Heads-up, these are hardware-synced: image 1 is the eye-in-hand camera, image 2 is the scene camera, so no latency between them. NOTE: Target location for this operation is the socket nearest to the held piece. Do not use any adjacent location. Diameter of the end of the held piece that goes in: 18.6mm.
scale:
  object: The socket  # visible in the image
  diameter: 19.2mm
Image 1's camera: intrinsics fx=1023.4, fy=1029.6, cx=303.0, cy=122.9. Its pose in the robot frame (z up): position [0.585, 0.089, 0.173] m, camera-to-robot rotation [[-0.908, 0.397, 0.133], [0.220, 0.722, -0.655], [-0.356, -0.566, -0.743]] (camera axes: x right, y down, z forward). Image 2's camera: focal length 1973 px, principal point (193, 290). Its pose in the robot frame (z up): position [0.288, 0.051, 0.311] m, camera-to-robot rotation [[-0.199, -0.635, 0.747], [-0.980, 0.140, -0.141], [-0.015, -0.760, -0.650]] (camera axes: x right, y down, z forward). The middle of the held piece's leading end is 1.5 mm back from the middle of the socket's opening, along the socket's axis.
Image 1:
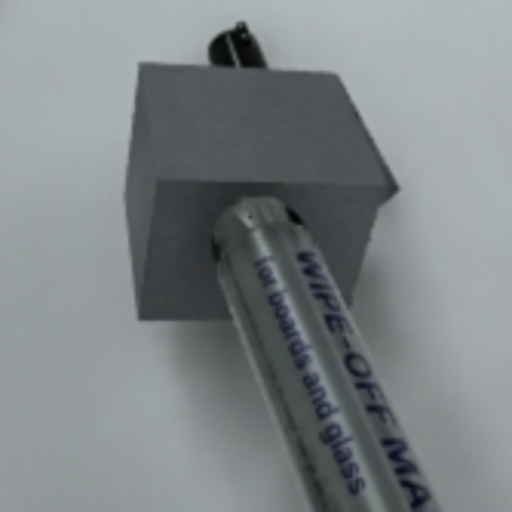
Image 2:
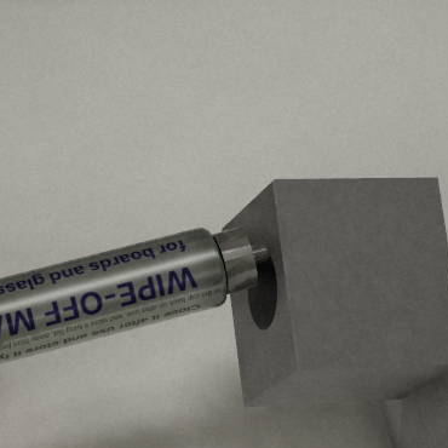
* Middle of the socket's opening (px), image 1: (259, 241)
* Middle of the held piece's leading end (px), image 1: (240, 199)
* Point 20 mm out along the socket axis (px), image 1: (278, 312)
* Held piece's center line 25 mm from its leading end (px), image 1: (285, 303)
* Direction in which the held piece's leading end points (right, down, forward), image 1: [-0.35, -0.67, 0.65]
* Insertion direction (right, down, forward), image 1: [-0.21, -0.56, 0.80]
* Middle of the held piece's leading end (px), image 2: (270, 250)
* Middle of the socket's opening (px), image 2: (262, 288)
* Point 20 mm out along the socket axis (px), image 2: (180, 291)
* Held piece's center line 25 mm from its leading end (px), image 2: (166, 277)
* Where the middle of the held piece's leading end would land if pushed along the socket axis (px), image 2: (276, 250)
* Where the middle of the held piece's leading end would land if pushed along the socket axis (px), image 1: (239, 194)
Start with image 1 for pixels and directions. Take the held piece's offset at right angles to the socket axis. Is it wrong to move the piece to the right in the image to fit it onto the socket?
No
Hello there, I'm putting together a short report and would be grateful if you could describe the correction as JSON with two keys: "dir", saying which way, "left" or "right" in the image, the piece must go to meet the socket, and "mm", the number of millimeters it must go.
{"dir": "right", "mm": 1.4}
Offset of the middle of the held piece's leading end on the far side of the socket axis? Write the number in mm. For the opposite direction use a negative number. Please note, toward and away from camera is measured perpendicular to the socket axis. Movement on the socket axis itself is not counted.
-12.9
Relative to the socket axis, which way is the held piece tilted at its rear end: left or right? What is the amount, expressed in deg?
7° right
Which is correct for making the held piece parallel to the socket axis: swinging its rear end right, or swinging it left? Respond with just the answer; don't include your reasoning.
Left
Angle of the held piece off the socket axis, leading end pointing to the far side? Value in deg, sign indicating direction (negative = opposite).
-12
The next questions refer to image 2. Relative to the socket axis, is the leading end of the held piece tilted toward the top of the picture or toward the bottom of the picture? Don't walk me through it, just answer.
Up
